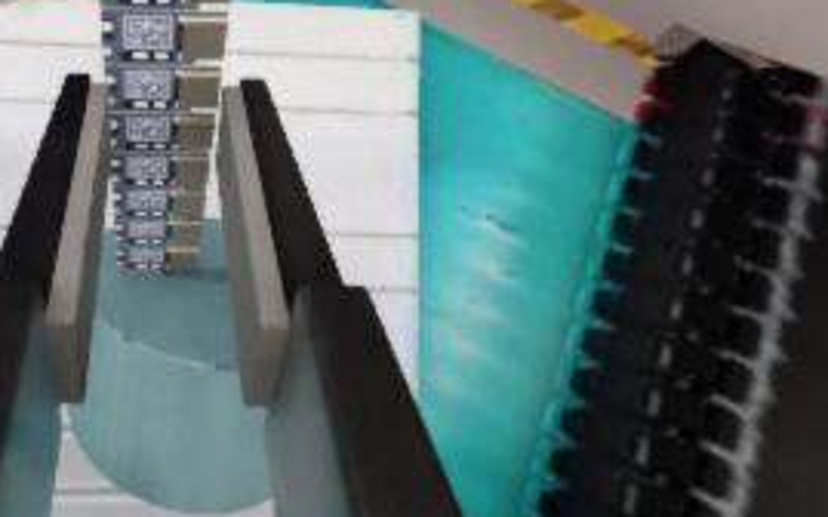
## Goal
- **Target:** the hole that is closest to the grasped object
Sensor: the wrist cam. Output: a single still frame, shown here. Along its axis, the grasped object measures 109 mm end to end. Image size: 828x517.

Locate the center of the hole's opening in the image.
(208, 275)
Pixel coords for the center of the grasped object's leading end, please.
(156, 267)
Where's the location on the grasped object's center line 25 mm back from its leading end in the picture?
(157, 207)
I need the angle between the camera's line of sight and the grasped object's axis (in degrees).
30
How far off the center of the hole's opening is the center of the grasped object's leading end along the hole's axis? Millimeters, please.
1.1 mm
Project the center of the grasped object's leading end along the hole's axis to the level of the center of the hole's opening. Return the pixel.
(156, 271)
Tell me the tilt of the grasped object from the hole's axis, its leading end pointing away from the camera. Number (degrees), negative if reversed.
28
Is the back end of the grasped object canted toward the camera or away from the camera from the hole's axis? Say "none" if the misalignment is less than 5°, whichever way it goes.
toward
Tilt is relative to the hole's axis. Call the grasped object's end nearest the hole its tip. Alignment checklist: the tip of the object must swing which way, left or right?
left
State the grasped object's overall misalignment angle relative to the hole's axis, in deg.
28
